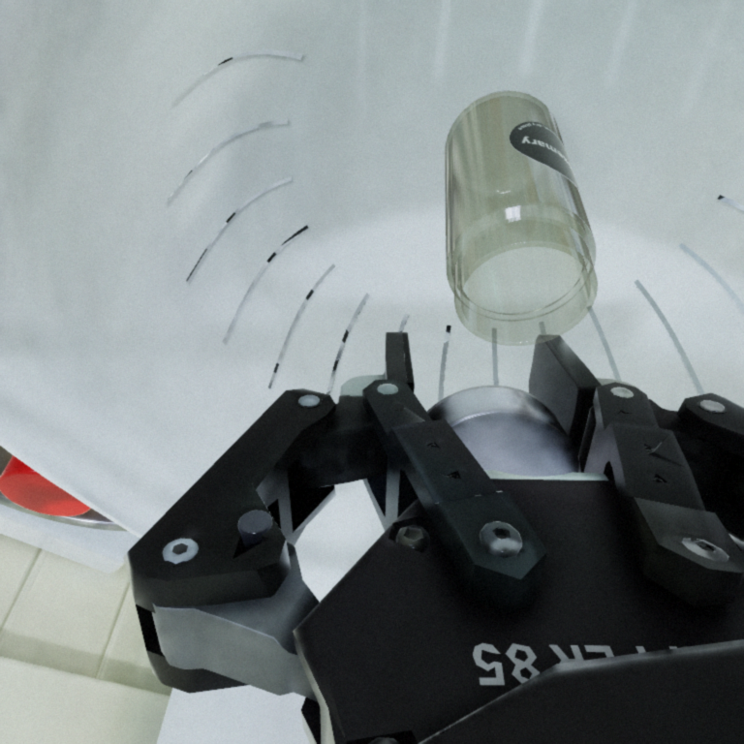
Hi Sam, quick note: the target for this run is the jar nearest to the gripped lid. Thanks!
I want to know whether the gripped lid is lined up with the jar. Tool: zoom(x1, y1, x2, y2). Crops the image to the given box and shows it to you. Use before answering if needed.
zoom(304, 170, 744, 610)
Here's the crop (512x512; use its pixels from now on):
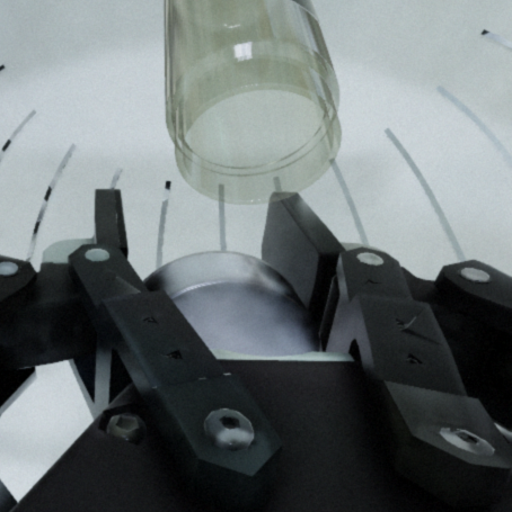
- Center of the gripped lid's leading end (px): x=209, y=332
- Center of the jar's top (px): x=256, y=150
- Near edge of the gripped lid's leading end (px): x=190, y=252
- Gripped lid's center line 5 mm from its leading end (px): x=213, y=344
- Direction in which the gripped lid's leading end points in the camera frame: [-0.01, -0.41, 0.91]
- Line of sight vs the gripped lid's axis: 35°
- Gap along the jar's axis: 34 mm
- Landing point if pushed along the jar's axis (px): x=202, y=228
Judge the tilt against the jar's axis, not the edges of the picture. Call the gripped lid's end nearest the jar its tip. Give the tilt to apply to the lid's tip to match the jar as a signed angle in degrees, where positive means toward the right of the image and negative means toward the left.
+11°
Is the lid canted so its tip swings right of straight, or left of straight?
Left
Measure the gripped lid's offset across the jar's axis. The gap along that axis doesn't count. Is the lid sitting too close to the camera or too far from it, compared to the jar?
Too far
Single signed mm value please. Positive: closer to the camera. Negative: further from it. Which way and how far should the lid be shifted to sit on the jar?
26
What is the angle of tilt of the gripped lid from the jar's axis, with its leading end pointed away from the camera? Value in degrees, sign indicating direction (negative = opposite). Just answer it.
24
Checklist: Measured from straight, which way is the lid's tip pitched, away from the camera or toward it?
The tip is pitched 24° away from the camera.
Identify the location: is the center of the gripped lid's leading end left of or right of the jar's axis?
Left
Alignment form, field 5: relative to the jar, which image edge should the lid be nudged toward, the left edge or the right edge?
Right edge
